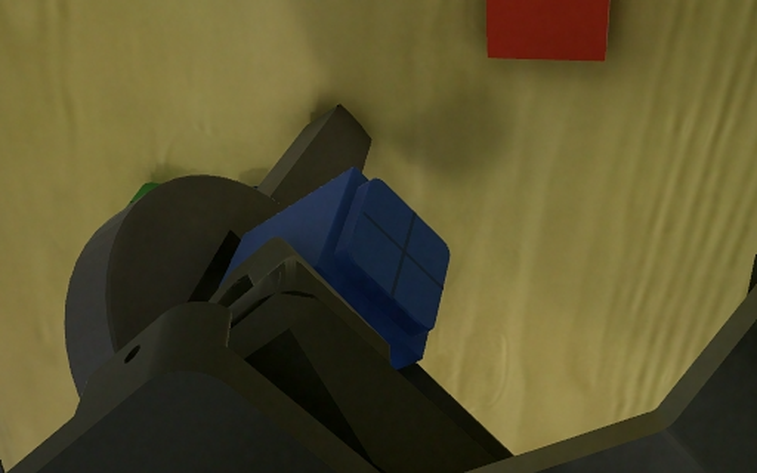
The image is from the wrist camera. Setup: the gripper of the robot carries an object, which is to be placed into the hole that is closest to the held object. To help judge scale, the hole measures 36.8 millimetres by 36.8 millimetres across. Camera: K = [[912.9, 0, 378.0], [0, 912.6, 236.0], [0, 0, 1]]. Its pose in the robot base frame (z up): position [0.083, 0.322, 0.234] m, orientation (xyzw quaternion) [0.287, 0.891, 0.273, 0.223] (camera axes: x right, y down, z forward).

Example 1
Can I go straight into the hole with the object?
No. Roll the object 4 deg clockwise, as seen from its rear end. Then slide it straight in.
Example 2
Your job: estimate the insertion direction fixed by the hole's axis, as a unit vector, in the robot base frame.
[1.00, 0.00, 0.00]
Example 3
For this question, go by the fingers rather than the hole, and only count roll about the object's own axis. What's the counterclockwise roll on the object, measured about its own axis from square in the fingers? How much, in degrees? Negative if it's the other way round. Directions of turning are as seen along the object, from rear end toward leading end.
1
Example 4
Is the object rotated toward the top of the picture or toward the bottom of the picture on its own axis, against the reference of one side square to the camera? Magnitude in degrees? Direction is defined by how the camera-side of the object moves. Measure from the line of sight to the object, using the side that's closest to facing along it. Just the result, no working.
Down, 31 deg
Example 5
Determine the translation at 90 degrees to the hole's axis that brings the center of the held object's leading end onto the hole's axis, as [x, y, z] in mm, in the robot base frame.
[0.0, 0.0, -0.4]
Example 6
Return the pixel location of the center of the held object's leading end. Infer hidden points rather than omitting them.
(270, 321)
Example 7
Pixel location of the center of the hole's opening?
(255, 327)
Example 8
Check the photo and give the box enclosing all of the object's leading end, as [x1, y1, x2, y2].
[197, 234, 333, 412]
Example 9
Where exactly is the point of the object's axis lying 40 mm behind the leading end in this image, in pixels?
(393, 257)
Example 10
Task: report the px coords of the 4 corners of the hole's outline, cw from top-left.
(230, 228), (327, 324), (282, 433), (169, 331)
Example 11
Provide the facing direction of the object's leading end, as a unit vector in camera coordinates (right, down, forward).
[-0.72, 0.39, 0.58]
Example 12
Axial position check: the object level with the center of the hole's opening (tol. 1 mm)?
No
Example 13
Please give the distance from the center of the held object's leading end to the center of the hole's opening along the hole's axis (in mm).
6 mm
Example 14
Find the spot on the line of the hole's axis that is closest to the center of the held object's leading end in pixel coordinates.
(271, 320)
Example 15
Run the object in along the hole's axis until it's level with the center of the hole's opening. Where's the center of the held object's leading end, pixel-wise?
(255, 329)
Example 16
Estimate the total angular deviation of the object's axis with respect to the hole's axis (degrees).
2 deg
